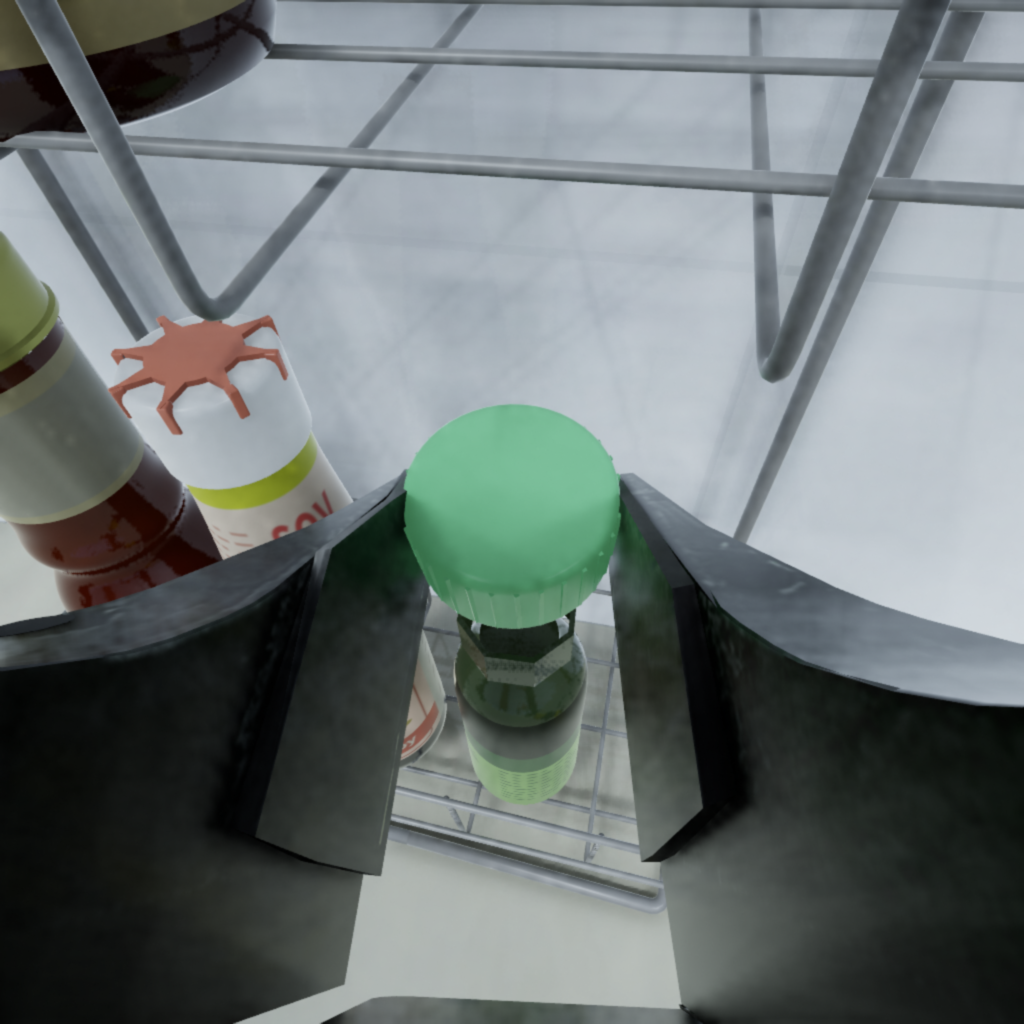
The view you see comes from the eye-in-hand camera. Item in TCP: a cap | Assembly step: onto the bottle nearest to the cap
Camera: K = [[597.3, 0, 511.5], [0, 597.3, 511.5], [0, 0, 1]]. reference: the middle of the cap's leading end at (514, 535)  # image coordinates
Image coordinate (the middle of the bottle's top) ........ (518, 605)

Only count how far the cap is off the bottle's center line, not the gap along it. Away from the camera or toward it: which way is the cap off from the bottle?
toward

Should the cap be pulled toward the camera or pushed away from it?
pushed

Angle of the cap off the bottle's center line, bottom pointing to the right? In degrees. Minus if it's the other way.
1

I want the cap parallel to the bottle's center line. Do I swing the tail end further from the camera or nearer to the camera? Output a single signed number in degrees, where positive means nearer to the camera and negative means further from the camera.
-9

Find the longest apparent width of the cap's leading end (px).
196 px

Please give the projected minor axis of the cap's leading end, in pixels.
174 px

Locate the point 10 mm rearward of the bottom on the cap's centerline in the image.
(512, 510)

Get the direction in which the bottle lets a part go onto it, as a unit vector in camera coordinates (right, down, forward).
[0.04, 0.61, 0.79]

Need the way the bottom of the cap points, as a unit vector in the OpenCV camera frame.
[0.04, 0.48, 0.87]

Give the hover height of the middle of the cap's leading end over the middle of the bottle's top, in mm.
41 mm

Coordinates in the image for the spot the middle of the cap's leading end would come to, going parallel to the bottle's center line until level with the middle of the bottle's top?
(520, 635)
